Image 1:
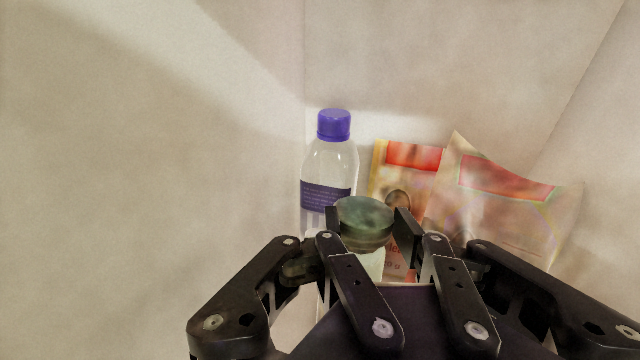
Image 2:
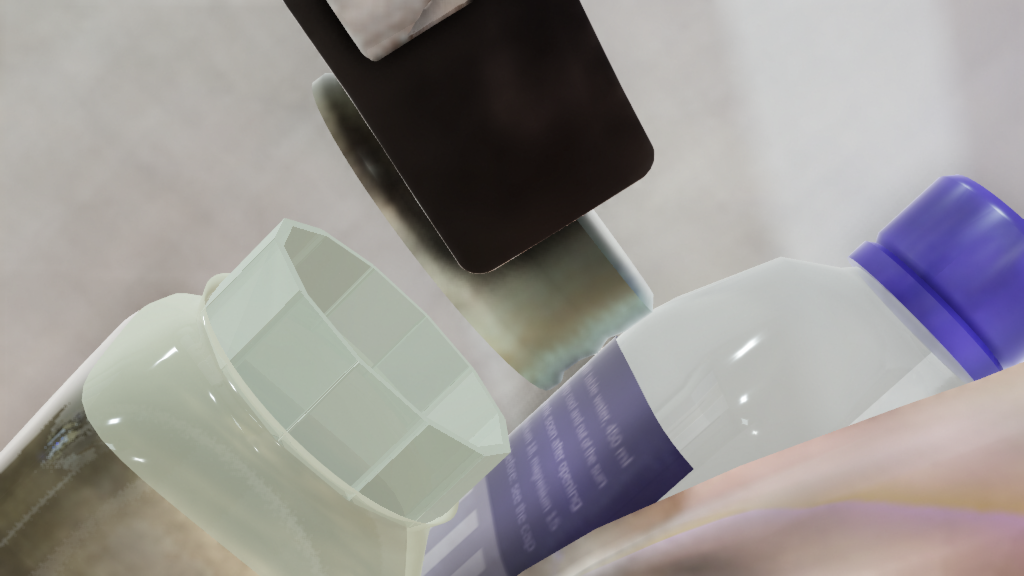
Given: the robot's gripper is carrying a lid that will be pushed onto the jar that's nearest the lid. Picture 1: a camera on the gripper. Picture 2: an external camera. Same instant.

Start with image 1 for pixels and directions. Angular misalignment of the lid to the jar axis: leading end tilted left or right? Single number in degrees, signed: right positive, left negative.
-1
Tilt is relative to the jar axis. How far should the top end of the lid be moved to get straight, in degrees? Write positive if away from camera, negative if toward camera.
-8°
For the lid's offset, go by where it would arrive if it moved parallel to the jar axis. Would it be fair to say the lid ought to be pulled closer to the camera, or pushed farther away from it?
pushed
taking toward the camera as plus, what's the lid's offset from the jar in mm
+5.4 mm
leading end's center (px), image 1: (359, 229)
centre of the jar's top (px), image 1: (358, 235)
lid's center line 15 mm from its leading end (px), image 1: (362, 211)
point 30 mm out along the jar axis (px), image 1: (363, 205)
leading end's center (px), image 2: (435, 236)
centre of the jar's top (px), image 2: (397, 334)
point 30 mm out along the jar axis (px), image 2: (576, 159)
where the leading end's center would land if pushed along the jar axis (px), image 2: (365, 306)
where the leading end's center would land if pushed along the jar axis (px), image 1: (357, 241)
